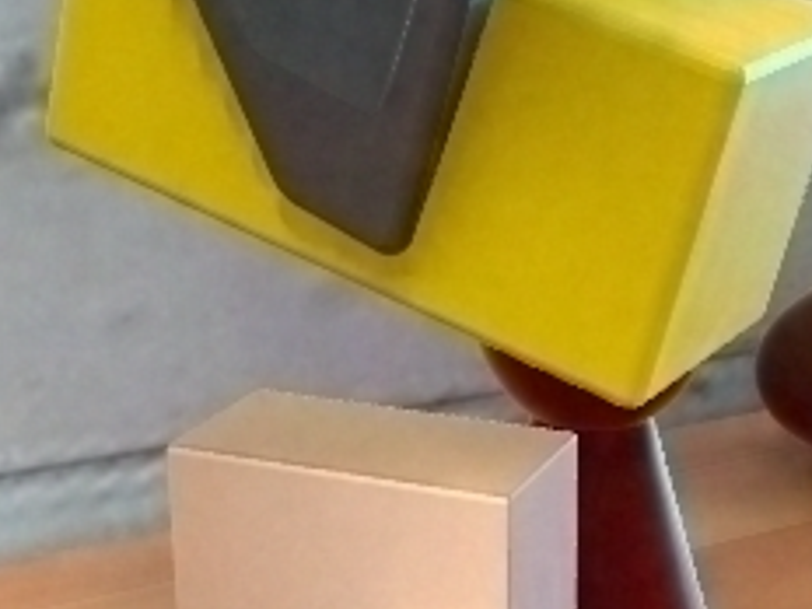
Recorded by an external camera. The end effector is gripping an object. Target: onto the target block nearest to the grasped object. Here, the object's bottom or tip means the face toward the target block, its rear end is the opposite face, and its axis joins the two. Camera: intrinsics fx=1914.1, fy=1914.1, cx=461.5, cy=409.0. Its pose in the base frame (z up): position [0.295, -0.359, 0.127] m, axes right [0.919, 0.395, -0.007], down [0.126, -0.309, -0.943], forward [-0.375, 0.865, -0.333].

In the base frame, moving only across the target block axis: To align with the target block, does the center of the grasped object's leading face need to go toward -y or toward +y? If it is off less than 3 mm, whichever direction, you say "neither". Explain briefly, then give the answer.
Move to the right ≈ -3.2 mm, along [0.90, 0.43, 0.00]
Move away from the viewer ≈ -21.0 mm, along [-0.43, 0.90, 0.00]
y: -3.2 × 0.43 + -21.0 × 0.9 = -20.3 mm
Answer: -y
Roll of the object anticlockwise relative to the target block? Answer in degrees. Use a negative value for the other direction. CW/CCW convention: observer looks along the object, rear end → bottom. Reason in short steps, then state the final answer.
Across its bottom, its midline runs from (138, 115) to (704, 366)
Matched to the target block, that would run from (118, 121) to (717, 354)
So it's rolled about 6° clockwise
Answer: -6
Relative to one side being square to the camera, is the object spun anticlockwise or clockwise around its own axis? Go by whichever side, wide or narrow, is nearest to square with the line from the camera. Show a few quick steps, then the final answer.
Across its bottom, its midline runs from (138, 115) to (704, 366)
Square to the camera, that would run from (72, 152) to (729, 311)
So it's rolled about 26° clockwise
Answer: clockwise
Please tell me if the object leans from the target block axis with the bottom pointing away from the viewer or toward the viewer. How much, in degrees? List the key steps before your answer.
If it were straight, the object would be seen about 76° from end-on
It's seen about 68° from end-on
Its rear end leans 76 - 68 = 8° toward the viewer, so its bottom points away from the viewer
Answer: away, 8 degrees
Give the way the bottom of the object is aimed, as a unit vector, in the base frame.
[-0.27, 0.03, -0.96]
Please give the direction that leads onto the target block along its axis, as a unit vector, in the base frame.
[0.00, 0.00, -1.00]
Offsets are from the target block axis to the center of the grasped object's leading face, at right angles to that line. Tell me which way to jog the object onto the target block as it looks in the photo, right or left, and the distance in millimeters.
Left, 3.2 millimeters
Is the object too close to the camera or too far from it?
Too far
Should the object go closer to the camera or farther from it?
Closer
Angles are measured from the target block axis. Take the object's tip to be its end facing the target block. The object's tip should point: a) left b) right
b
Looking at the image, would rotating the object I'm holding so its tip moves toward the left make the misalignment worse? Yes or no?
Yes
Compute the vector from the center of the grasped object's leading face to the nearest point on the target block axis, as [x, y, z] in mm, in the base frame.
[6.2, -20.4, 0.0]
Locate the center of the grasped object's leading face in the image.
(404, 232)
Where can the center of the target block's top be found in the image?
(369, 438)
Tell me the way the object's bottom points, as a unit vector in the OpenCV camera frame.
[-0.23, 0.87, 0.44]
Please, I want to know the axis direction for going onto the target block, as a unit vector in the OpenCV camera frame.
[0.01, 0.94, 0.33]
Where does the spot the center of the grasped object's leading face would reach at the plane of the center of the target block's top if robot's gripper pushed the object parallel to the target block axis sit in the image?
(406, 356)
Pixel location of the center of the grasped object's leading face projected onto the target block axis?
(366, 299)
